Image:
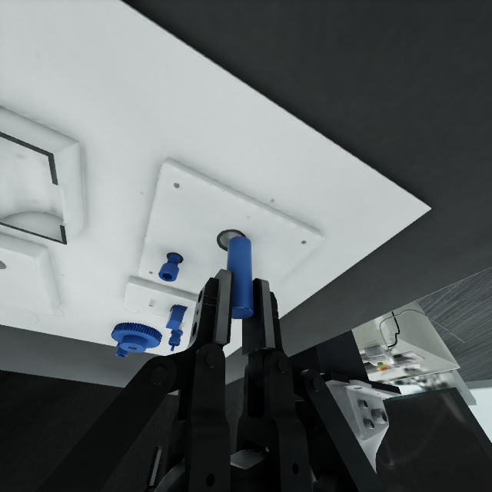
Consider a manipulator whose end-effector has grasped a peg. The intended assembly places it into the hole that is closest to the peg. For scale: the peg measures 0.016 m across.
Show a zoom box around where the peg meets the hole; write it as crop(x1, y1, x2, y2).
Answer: crop(170, 180, 310, 320)
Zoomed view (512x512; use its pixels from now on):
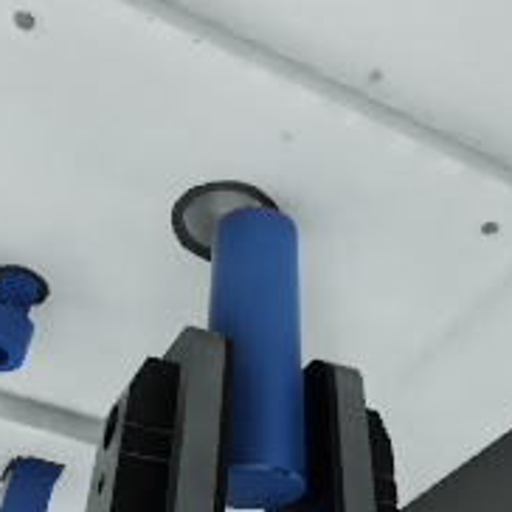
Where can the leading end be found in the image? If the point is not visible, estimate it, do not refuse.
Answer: (256, 233)
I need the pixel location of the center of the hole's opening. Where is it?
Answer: (227, 224)
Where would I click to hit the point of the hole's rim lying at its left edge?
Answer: (182, 219)
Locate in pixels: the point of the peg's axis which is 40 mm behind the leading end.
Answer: (252, 428)
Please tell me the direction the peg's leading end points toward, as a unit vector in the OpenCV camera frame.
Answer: [0.00, -0.76, 0.65]
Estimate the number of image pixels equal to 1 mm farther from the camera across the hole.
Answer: 3.8
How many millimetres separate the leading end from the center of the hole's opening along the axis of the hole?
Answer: 3.8 mm
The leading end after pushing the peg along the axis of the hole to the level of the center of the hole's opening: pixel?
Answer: (257, 219)
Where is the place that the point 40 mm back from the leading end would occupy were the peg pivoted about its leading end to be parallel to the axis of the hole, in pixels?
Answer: (241, 415)
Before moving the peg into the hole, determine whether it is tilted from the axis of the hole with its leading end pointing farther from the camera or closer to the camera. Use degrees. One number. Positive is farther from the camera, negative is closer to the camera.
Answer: -5.4
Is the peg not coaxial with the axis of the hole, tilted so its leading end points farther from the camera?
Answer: no
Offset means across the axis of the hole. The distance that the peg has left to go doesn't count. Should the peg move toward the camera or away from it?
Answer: away
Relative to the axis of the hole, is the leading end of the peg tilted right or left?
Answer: left
